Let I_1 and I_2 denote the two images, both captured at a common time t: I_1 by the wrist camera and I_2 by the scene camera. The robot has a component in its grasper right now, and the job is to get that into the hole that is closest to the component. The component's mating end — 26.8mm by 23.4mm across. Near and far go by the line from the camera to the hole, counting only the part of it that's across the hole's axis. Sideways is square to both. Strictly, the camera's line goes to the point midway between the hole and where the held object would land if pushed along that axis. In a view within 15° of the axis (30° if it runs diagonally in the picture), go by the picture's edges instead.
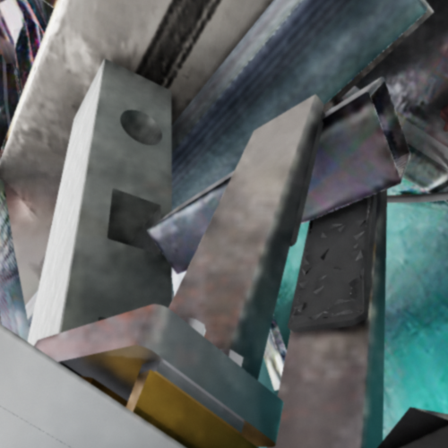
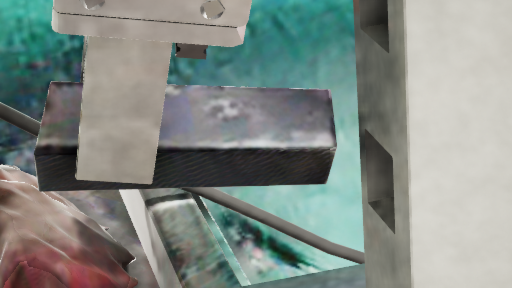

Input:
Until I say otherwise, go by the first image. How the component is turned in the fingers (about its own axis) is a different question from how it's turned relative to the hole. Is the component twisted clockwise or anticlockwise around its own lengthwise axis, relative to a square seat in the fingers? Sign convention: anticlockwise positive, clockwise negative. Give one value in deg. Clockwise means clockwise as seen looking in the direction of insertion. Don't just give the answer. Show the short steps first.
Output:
Across its leading end, its midline runs from (163, 216) to (191, 260)
Square in the fingers, that would run from (159, 222) to (195, 254)
So it's rolled about 21° clockwise
Answer: -21
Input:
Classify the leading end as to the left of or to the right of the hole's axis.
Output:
right
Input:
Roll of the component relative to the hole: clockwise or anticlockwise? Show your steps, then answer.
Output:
Across its leading end, its midline runs from (163, 216) to (191, 260)
Matched to the hole, that would run from (158, 228) to (196, 248)
So it's rolled about 39° clockwise
Answer: clockwise
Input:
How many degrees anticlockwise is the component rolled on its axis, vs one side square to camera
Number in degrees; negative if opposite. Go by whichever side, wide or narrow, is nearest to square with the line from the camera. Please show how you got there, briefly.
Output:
Across its leading end, its midline runs from (163, 216) to (191, 260)
Square to the camera, that would run from (166, 215) to (189, 261)
So it's rolled about 9° anticlockwise
Answer: 9
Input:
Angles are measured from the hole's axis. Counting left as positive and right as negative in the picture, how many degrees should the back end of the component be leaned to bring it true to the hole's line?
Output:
14°
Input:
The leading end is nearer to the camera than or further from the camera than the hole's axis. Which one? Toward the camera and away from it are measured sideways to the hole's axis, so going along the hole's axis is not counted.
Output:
nearer
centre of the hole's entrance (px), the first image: (136, 220)
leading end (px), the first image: (178, 238)
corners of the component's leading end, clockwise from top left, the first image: (145, 230), (180, 204), (206, 245), (175, 276)
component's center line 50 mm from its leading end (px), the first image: (275, 188)
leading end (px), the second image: (329, 137)
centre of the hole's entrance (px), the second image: (379, 180)
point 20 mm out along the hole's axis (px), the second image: (321, 192)
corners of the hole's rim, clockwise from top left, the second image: (364, 127), (392, 157), (395, 235), (367, 202)
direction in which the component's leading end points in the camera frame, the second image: [1.00, 0.00, 0.09]
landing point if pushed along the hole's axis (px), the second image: (362, 131)
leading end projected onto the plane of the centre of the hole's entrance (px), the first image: (164, 252)
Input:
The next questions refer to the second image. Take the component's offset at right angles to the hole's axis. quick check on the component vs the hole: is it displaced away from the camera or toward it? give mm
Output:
away from the camera, 7.5 mm
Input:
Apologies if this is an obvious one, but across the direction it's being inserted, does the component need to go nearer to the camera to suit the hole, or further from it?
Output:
nearer
